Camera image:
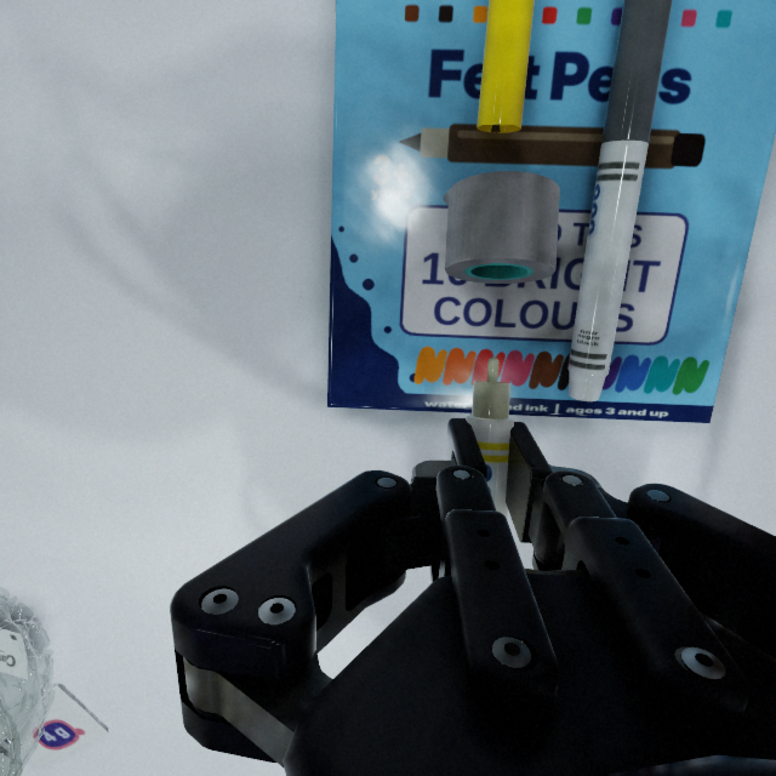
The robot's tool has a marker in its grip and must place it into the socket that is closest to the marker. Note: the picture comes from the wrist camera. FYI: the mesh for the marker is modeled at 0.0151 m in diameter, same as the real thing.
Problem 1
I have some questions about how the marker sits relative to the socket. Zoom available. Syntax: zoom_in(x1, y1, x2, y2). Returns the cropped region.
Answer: zoom_in(290, 230, 650, 590)
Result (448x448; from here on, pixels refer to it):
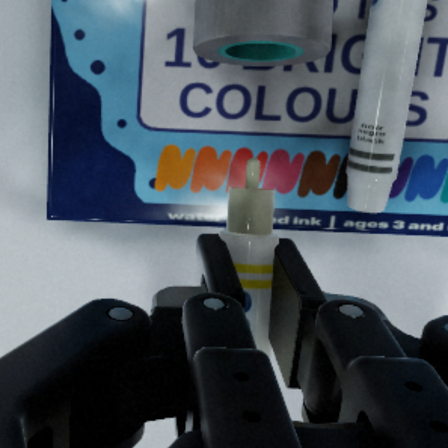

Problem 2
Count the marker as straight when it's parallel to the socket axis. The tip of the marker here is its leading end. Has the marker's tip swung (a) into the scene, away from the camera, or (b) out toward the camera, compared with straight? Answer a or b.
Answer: b

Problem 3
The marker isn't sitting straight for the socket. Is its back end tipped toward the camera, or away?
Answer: Away

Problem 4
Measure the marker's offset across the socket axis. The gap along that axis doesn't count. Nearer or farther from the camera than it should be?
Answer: nearer

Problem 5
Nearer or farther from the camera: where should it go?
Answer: farther

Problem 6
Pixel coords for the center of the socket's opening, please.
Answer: x=260, y=52

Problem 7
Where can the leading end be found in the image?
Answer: x=253, y=157

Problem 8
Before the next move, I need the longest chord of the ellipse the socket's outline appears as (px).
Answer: 71

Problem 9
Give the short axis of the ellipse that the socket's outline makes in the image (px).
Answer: 17

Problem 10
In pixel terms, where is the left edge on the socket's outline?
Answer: x=225, y=51

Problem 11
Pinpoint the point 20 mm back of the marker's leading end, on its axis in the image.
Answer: x=248, y=236

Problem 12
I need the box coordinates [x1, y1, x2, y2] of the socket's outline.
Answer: [225, 43, 296, 59]

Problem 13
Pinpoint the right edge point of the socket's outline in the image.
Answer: x=296, y=52

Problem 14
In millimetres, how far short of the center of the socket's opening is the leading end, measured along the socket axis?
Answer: 27.6 mm

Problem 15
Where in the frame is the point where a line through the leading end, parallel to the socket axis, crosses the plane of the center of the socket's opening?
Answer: x=259, y=48

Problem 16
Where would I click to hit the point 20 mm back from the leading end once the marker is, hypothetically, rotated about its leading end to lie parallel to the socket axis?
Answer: x=249, y=236
